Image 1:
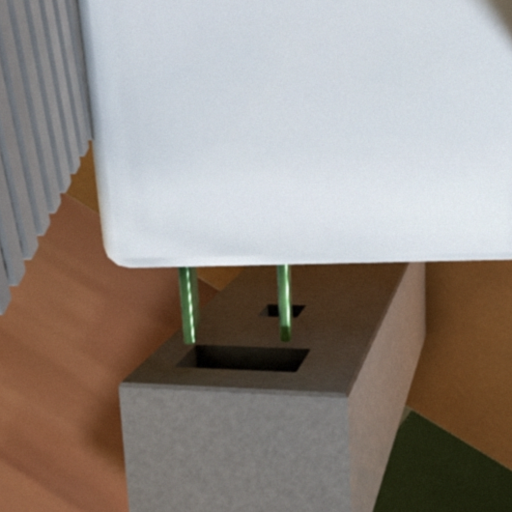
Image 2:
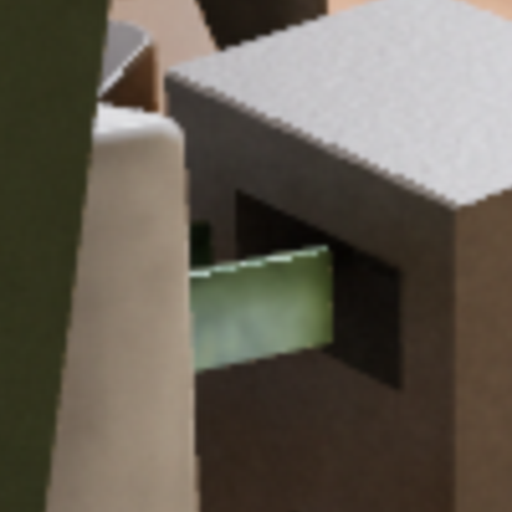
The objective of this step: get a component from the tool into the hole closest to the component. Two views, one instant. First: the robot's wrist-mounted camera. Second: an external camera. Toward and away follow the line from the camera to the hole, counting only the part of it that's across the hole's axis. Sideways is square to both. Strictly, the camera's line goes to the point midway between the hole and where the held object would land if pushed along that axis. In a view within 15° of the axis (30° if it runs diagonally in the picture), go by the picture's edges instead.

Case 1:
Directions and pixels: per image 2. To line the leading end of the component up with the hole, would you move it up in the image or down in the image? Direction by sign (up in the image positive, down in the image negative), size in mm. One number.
-1.8

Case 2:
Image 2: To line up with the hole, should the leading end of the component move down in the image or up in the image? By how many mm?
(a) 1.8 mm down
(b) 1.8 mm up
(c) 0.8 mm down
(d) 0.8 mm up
a

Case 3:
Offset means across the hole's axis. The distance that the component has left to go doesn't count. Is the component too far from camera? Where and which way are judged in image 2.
No

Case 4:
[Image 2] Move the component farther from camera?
Yes

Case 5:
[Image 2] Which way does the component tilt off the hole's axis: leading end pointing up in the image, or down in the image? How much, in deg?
8° down

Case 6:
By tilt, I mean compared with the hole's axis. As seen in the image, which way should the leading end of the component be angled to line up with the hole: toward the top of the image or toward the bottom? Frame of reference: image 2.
top

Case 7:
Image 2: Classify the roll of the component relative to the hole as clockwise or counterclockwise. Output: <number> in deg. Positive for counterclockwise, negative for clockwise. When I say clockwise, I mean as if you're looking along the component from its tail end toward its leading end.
+12

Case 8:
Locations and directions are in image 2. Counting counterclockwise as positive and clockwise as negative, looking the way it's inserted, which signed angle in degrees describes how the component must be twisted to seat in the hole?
-12°
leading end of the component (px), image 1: [239, 332]
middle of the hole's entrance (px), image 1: [243, 357]
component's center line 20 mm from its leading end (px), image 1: [231, 192]
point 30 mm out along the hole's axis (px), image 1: [232, 141]
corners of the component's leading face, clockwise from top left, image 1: [190, 323], [292, 321], [291, 342], [184, 345]
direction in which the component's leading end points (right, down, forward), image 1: [0.02, 0.93, 0.36]
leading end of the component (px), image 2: [266, 279]
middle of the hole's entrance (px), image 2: [316, 288]
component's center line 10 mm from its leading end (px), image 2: [149, 302]
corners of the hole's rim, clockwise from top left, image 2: [235, 188], [401, 270], [402, 394], [237, 306]
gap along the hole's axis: 4.3 mm
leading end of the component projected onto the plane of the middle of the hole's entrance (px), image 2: [314, 261]
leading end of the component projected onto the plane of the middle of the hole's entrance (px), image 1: [241, 362]
